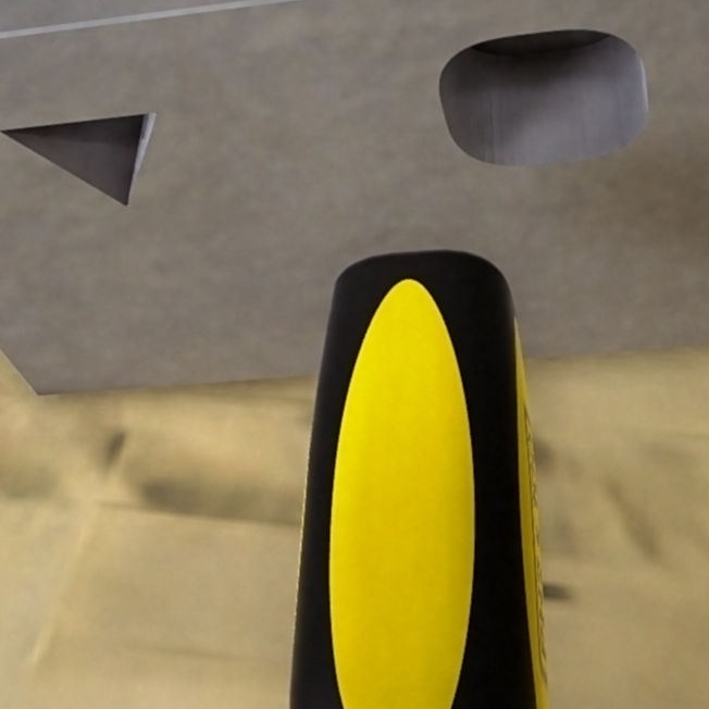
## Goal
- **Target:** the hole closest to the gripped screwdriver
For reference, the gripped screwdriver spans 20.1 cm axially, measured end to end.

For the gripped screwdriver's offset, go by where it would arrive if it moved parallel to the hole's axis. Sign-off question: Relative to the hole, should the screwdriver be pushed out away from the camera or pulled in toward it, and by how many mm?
In toward the camera, 4.5 mm
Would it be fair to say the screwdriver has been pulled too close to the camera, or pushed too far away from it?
pushed
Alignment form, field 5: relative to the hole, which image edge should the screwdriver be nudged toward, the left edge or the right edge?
Right edge
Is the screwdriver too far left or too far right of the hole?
left
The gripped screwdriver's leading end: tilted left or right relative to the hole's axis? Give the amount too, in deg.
Right, 1°
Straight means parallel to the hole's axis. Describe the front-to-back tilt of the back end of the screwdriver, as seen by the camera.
Leaning away from the camera
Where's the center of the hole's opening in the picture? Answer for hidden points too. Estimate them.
[543, 101]
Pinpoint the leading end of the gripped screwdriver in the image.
[425, 279]
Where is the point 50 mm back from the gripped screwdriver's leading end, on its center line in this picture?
[421, 694]
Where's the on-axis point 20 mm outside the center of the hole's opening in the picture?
[552, 220]
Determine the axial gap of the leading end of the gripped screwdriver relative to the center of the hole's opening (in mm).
25.7 mm
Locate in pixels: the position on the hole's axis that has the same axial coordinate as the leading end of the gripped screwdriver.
[555, 257]
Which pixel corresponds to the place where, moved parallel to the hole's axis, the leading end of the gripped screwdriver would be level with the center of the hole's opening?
[425, 126]
